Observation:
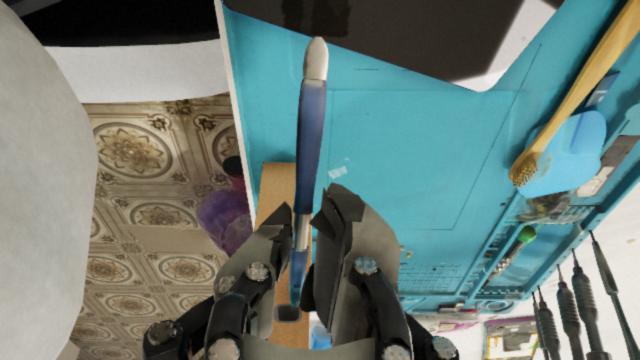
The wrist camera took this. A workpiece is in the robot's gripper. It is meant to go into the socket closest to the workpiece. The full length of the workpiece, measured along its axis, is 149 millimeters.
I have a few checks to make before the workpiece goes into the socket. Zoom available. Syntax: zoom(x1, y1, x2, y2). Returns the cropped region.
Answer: zoom(250, 260, 350, 360)
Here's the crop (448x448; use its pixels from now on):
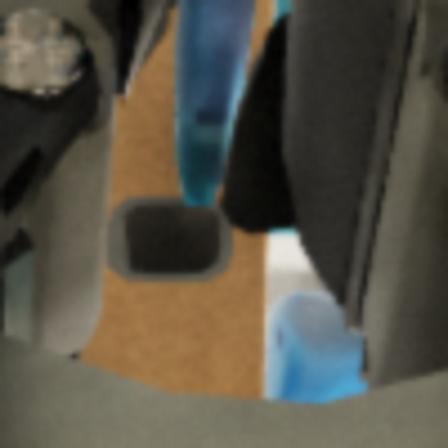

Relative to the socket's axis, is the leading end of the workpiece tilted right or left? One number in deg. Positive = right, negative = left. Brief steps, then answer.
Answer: Leading end at (199, 202)
30 mm back along its center line: (212, 52)
If it were straight, that would be at (193, 84)
The difference has a component of 21.3 px right
At about 9.07 px/mm, that's 21.3 / 9.07 = 2.3 mm
Its tail end leans asin(2.3 / 30) = 4° that way, so its leading end points left
Answer: -4

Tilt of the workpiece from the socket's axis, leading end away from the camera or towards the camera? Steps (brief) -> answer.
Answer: Leading end at (199, 202)
30 mm back along its center line: (212, 52)
If it were straight, that would be at (193, 84)
The difference has a component of 31.6 px away from the camera
At about 8.17 px/mm, that's 31.6 / 8.17 = 3.9 mm
Its tail end leans asin(3.9 / 30) = 7° that way, so its leading end points towards the camera
Answer: Towards

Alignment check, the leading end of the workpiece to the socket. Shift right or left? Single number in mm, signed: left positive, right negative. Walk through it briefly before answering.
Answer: Leading end at (199, 202), socket at (169, 238)
Gap along the axis ≈ 7.3 mm
Pushed straight in, it lands at (200, 227)
Its miss has a component of 31.3 px right
Scale that way ≈ 8.05 px/mm
Offset = 31.3 / 8.05 = 3.9 mm
Answer: 3.9

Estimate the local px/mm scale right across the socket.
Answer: 8.1

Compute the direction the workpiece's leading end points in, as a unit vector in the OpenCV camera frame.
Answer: [-0.09, 0.75, 0.65]
